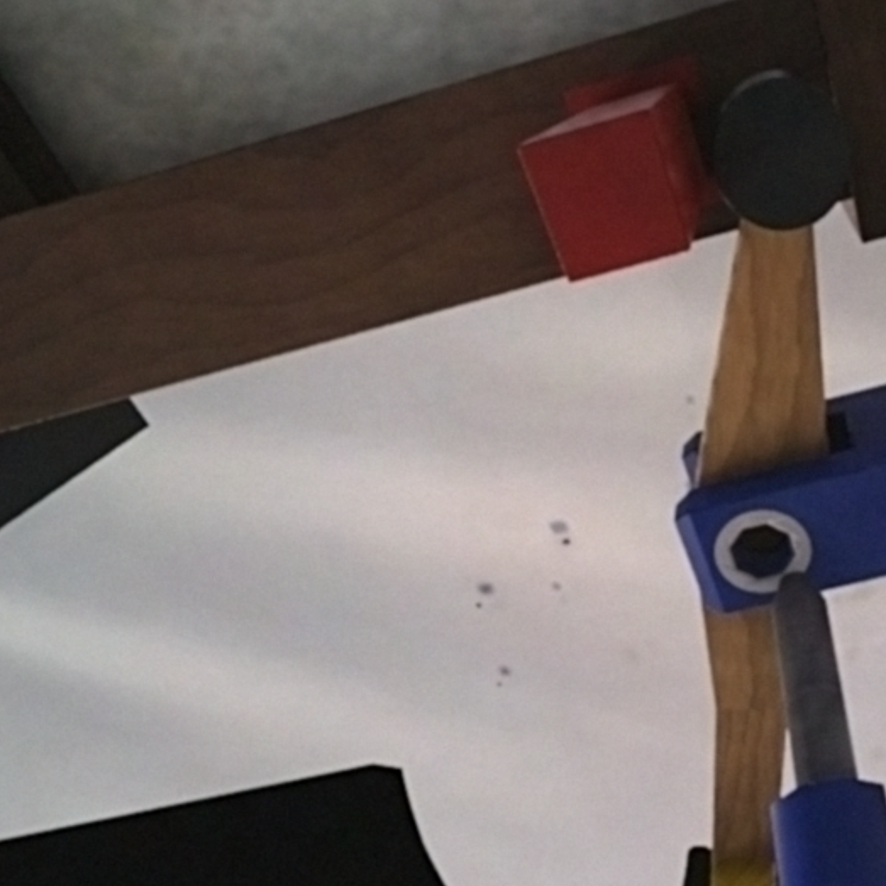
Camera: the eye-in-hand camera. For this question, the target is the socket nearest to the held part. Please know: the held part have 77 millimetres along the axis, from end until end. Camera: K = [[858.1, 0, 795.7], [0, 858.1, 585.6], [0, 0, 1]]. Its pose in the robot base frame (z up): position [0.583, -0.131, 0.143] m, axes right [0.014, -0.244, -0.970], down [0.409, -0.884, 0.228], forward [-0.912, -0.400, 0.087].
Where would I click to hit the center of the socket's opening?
[762, 552]
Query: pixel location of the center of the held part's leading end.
[794, 579]
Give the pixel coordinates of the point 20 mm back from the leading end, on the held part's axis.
[814, 699]
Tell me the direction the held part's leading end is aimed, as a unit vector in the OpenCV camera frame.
[-0.13, -0.81, 0.58]
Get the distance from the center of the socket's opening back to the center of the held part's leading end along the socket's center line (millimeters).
9.9
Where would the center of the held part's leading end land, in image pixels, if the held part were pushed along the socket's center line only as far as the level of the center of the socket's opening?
[790, 544]
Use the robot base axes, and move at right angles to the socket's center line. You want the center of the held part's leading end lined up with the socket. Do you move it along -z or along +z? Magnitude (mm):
4.5 mm +z
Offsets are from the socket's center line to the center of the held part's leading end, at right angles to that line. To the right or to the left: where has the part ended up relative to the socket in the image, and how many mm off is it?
To the right, 4.4 mm
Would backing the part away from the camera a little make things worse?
No
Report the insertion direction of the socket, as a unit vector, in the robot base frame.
[-0.98, 0.17, 0.01]
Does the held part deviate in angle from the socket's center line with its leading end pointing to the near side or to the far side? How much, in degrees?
21° to the near side
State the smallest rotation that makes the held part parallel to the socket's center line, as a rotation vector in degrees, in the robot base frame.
[0, 1, 21]
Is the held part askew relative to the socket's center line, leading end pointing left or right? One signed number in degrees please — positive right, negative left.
-2
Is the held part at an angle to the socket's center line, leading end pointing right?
no
